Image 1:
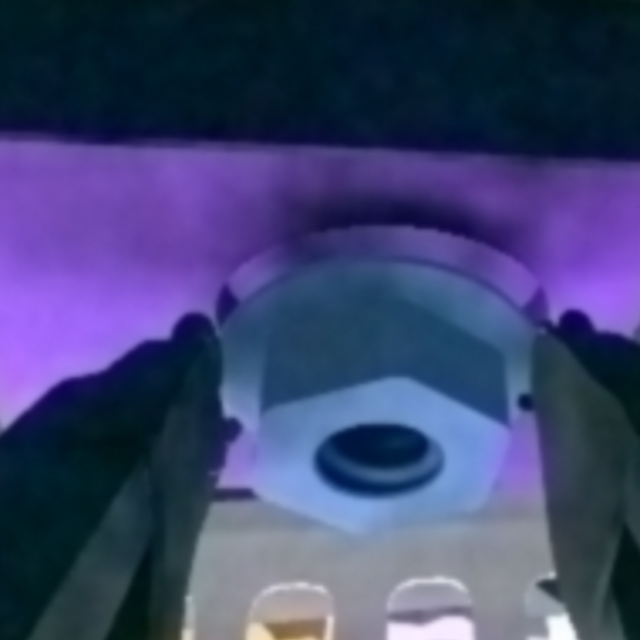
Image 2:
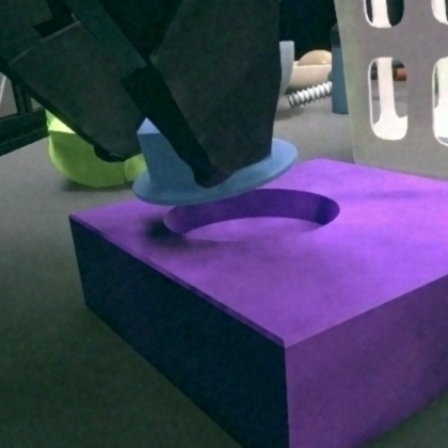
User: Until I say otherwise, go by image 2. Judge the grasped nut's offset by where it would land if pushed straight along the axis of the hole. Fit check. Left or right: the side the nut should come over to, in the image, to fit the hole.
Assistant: Right

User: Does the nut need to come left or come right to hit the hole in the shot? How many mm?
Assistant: Right, 7 mm

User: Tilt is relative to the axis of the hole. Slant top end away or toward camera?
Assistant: away

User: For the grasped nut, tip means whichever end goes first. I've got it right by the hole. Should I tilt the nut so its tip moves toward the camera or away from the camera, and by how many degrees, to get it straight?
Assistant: Tip toward the camera, 5.5°

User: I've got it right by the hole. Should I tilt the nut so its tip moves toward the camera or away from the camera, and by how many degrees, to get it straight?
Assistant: Tip toward the camera, 5.5°

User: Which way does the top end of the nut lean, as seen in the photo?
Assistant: Left

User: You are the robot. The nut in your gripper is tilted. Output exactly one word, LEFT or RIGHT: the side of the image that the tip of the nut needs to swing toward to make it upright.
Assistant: LEFT

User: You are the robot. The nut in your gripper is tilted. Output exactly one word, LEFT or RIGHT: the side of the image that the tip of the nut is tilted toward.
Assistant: RIGHT

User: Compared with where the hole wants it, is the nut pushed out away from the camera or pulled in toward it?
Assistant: Pulled in

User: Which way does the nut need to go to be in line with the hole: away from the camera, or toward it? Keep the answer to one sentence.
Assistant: It needs to go away from the camera.

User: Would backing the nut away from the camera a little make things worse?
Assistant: No
